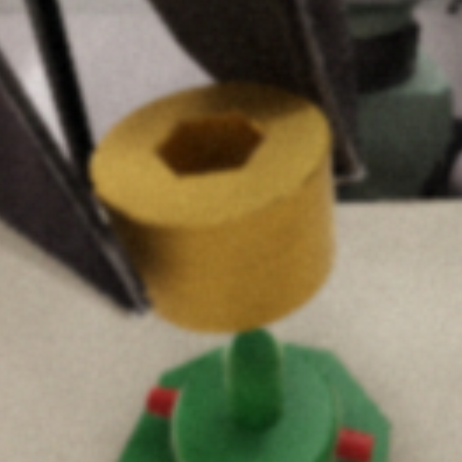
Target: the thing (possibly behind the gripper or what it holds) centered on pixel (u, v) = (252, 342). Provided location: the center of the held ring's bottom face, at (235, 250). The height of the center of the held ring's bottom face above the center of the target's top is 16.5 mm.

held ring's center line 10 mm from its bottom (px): (222, 190)
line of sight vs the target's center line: 38 degrees
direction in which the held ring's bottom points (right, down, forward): [0.09, 0.75, 0.66]
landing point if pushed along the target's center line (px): (242, 333)
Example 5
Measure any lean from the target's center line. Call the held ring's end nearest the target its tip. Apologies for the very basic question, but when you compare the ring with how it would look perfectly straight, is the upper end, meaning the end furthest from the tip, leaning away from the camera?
No
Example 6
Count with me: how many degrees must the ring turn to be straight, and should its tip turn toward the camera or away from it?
3 degrees, toward the camera.
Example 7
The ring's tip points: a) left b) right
b
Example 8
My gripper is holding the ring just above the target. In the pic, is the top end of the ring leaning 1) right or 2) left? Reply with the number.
2
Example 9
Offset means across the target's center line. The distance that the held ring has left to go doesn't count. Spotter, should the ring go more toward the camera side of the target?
Yes
